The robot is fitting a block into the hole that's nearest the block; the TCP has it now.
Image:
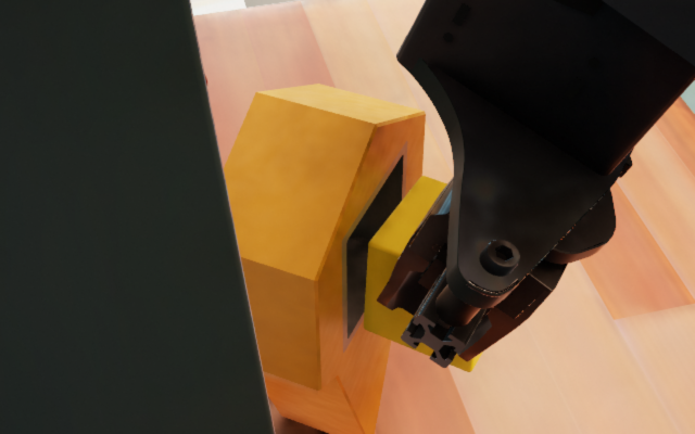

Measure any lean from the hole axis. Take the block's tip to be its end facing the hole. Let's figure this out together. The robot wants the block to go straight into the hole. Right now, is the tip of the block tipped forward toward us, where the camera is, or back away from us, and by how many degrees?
Back away from us, 2 degrees.

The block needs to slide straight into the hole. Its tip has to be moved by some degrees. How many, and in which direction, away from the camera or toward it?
2 degrees, toward the camera.

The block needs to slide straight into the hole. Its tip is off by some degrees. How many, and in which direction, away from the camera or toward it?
2 degrees, away from the camera.

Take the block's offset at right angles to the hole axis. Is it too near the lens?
No

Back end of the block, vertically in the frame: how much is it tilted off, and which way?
4°, down

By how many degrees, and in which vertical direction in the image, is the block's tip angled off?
4° up

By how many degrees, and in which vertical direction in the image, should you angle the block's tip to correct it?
4° down
